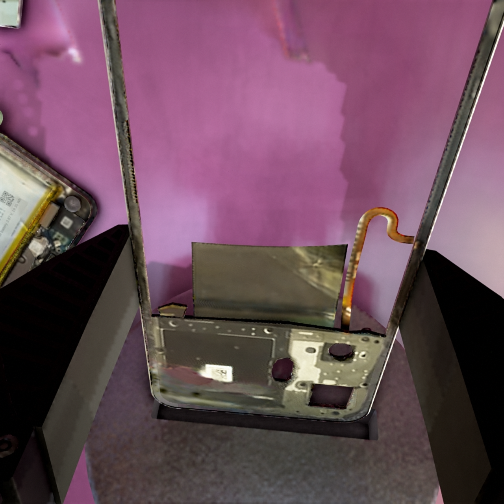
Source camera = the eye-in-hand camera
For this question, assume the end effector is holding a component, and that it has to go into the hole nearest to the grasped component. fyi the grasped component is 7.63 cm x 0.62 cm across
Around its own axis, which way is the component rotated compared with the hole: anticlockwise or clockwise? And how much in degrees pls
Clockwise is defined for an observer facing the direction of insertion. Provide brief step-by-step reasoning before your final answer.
Across its leading end, its midline runs from (165, 400) to (353, 417)
Matched to the hole, that would run from (165, 400) to (353, 417)
So it's rolled about 0°
=> 0°

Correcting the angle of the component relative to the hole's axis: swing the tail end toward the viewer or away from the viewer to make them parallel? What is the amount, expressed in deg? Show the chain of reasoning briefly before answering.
Leading end at (259, 408)
50 mm back along its center line: (268, 316)
If it were straight, that would be at (269, 334)
The difference has a component of 18.1 px away from the viewer
At about 2.84 px/mm, that's 18.1 / 2.84 = 6.4 mm
Its tail end leans asin(6.4 / 50) = 7° that way, so its leading end points toward the viewer
=> Toward, 7°

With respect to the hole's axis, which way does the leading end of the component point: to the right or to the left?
Right

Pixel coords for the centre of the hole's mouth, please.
(265, 413)

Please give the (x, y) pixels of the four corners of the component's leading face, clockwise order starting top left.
(167, 393), (352, 409), (353, 424), (164, 408)

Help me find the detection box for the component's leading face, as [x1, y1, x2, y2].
[164, 393, 353, 424]

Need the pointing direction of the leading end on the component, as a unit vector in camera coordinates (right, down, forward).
[-0.05, 0.75, 0.66]

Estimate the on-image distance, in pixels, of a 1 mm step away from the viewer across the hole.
2.6

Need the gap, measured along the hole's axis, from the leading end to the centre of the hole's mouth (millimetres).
2.7 mm

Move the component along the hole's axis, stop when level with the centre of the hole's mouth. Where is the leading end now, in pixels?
(258, 412)

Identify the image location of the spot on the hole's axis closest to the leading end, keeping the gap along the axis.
(265, 410)
